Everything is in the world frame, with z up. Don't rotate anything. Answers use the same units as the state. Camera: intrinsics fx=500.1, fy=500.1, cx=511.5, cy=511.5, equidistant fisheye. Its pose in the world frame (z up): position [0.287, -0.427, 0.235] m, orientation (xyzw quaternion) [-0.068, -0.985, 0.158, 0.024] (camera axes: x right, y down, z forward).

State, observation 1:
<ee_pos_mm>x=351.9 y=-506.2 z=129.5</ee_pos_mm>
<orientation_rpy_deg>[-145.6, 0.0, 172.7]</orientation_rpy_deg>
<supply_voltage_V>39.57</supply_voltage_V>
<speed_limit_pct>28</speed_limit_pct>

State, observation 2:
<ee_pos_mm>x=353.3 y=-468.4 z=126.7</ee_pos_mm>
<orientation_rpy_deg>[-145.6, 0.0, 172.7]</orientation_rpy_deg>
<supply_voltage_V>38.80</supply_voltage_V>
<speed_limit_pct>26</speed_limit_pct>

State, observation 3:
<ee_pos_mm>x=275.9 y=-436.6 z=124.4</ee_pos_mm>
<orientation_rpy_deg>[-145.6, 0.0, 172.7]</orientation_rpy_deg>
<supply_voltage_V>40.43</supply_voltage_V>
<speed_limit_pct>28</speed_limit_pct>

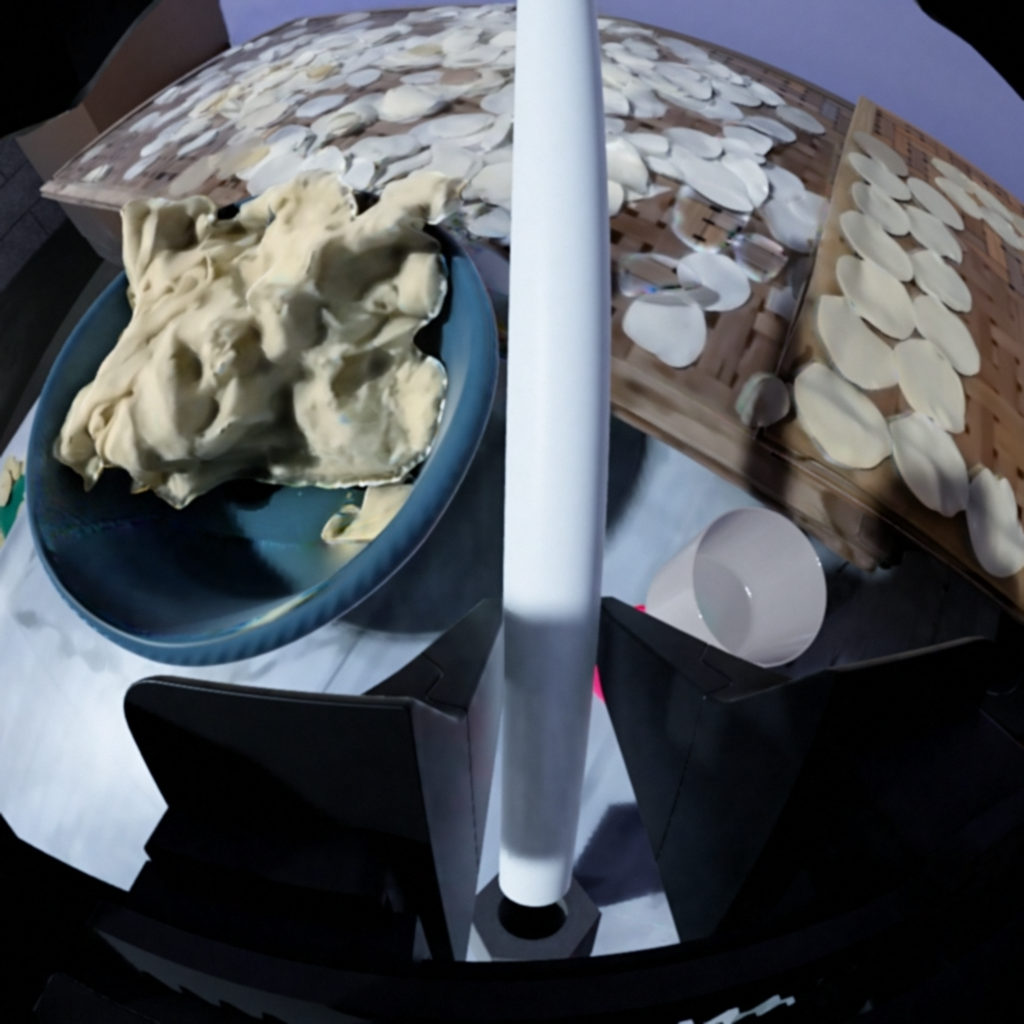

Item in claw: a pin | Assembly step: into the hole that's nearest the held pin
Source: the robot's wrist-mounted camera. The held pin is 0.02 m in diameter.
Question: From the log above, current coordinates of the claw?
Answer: x=275.9 y=-436.6 z=124.4

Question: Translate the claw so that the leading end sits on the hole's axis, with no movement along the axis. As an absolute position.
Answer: x=275.3 y=-439.8 z=119.3

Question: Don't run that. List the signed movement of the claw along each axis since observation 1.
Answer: x=-76.0 y=69.6 z=-5.1

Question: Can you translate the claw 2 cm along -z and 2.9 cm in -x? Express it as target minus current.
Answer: x=-29.0 y=0.0 z=-20.0
